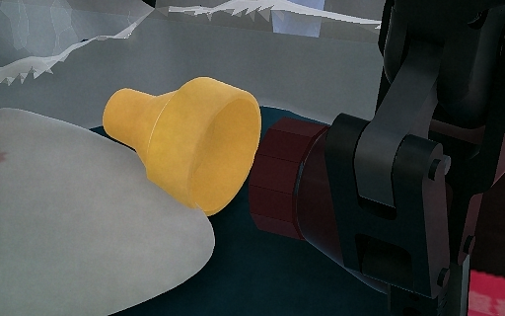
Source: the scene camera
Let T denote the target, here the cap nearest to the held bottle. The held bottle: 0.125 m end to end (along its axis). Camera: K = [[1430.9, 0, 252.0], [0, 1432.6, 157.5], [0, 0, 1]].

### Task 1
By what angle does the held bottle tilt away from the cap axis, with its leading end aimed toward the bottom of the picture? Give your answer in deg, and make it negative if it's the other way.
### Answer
8
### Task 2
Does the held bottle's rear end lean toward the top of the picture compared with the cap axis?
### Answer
Yes
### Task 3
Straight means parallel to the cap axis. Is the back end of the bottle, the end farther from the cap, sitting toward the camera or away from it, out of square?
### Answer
Toward the camera
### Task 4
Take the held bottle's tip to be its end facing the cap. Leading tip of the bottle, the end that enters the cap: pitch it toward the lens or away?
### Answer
Toward the lens
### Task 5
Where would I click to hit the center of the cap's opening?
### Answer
(225, 155)
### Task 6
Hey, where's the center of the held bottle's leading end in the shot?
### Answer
(277, 174)
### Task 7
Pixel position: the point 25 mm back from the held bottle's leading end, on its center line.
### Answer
(348, 190)
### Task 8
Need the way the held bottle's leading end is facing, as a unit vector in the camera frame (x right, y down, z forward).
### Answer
[-0.87, -0.20, 0.46]
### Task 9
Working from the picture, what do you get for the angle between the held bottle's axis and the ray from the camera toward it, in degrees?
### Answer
64°
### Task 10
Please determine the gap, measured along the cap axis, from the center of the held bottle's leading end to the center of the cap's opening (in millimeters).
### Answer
20 mm
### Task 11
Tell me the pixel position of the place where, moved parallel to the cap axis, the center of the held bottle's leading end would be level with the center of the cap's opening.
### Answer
(225, 153)
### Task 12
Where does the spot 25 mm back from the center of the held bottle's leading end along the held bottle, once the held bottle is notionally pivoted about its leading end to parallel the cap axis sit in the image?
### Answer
(345, 201)
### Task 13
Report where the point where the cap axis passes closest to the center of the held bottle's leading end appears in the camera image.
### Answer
(277, 175)
